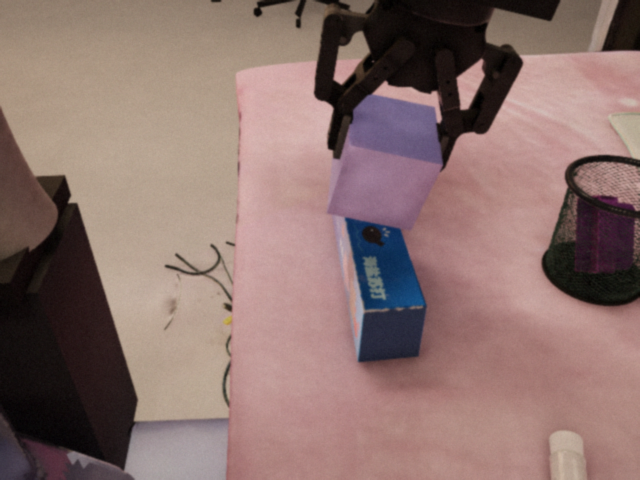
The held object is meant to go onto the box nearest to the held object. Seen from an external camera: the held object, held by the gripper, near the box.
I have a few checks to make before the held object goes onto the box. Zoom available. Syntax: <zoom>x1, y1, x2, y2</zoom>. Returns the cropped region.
<zoom>210, 10, 570, 370</zoom>
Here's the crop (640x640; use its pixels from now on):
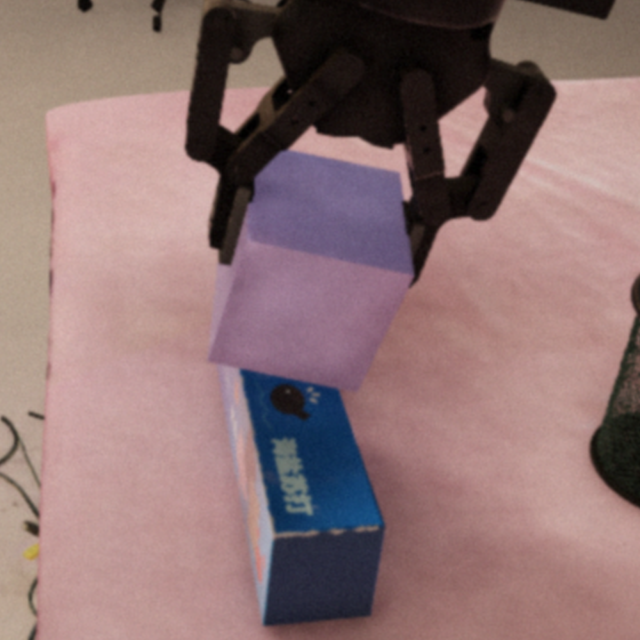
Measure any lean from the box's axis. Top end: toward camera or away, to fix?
away
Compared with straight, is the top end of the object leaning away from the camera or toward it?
Toward
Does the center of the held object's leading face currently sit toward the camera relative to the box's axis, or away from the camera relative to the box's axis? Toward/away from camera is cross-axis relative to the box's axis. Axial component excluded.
Away
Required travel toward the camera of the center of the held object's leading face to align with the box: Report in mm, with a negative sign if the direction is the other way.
12.3
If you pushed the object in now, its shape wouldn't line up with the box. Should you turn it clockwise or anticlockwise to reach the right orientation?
Turn it anticlockwise.
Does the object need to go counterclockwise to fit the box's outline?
Yes
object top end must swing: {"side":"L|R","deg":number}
{"side":"L","deg":13}
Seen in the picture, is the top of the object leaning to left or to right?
right
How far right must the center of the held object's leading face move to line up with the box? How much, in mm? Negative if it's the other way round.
2.9
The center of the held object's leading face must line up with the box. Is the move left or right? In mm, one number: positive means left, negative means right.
-2.9
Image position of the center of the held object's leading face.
(284, 324)
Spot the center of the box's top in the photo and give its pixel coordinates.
(287, 374)
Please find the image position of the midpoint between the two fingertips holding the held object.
(306, 271)
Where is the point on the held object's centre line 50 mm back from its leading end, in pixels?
(315, 242)
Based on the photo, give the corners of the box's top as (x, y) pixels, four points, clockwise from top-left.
(216, 267), (297, 264), (387, 526), (272, 533)
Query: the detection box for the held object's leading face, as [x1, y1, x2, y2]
[206, 261, 357, 393]
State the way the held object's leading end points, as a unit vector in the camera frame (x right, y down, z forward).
[-0.20, 0.65, 0.74]
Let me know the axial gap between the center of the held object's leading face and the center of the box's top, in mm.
20.0 mm
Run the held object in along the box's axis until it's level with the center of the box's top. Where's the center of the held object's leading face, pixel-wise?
(282, 359)
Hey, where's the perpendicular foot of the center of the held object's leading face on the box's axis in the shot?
(289, 339)
